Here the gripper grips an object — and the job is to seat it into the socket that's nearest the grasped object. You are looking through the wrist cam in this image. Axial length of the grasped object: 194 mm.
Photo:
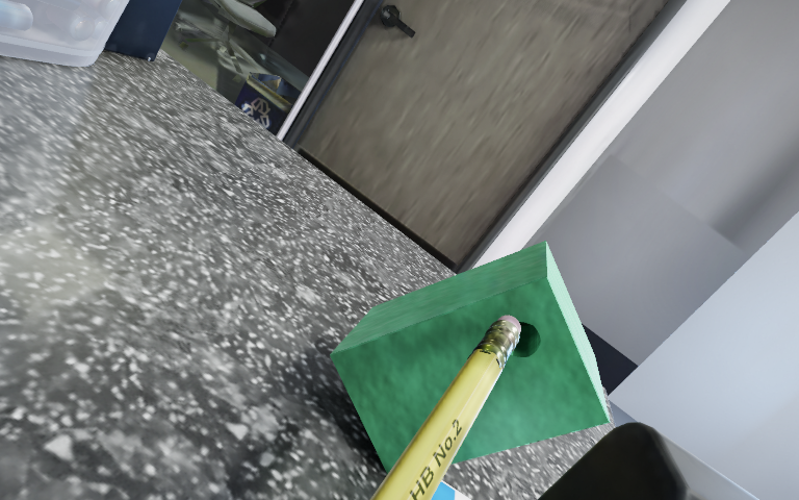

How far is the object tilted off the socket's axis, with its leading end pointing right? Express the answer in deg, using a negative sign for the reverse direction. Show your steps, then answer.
Leading end at (509, 325)
50 mm back along its center line: (430, 451)
If it were straight, that would be at (491, 439)
The difference has a component of 61.1 px left
At about 6.27 px/mm, that's 61.1 / 6.27 = 9.7 mm
Its back end leans asin(9.7 / 50) = 11° that way, so its leading end points right
Answer: 11
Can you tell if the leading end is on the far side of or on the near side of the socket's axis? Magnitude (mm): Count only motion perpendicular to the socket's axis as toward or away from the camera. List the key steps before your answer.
Leading end at (509, 325), socket at (520, 339)
Gap along the axis ≈ 4.3 mm
Pushed straight in, it lands at (510, 319)
Its miss has a component of 18.3 px to the near side
Scale that way ≈ 3.71 px/mm
Offset = 18.3 / 3.71 = 4.9 mm
Answer: 4.9 mm to the near side
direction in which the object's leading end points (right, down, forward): [0.44, -0.30, 0.85]
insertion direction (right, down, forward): [0.25, -0.23, 0.94]
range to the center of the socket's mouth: 14.1 cm
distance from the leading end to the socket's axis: 5.9 mm
